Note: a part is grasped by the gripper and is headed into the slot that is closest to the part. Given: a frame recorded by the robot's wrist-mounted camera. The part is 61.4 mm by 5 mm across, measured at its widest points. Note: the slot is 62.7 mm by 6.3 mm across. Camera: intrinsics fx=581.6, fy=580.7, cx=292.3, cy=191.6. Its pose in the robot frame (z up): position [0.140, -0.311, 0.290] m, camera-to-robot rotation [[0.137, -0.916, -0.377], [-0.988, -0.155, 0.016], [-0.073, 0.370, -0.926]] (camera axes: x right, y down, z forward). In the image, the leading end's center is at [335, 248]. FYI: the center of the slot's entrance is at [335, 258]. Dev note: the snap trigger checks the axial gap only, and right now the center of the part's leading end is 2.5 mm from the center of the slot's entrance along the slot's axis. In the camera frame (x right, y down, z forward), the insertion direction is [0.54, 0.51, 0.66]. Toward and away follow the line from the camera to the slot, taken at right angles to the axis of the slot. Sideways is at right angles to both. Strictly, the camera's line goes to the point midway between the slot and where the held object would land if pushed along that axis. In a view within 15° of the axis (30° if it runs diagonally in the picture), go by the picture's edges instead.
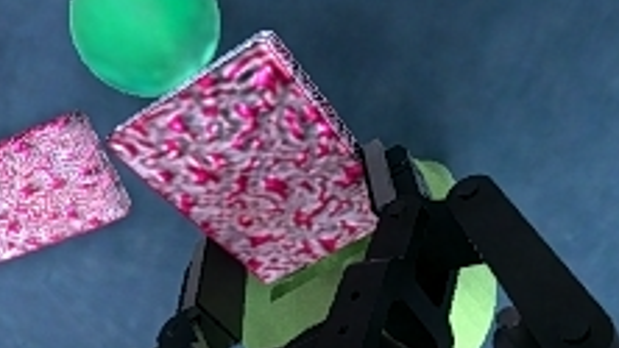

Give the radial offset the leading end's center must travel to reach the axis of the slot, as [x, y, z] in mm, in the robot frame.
[-2.1, 0.8, 1.9]
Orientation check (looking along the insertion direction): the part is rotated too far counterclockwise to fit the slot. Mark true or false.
False
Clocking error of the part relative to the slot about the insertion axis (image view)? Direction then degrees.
CW 3 deg
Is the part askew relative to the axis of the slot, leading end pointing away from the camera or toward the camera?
toward
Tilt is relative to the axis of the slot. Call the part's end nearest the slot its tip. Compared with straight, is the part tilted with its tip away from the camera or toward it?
It's tilted with its tip toward the camera.
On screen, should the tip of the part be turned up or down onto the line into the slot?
up
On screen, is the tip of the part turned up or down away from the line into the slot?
down
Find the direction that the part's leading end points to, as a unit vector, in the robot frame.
[-0.68, -0.61, -0.40]
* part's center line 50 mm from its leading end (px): [259, 168]
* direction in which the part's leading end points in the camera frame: [0.54, 0.57, 0.61]
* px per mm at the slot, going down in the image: 2.6
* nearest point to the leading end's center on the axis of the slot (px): [332, 255]
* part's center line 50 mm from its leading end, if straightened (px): [258, 178]
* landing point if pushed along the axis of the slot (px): [338, 251]
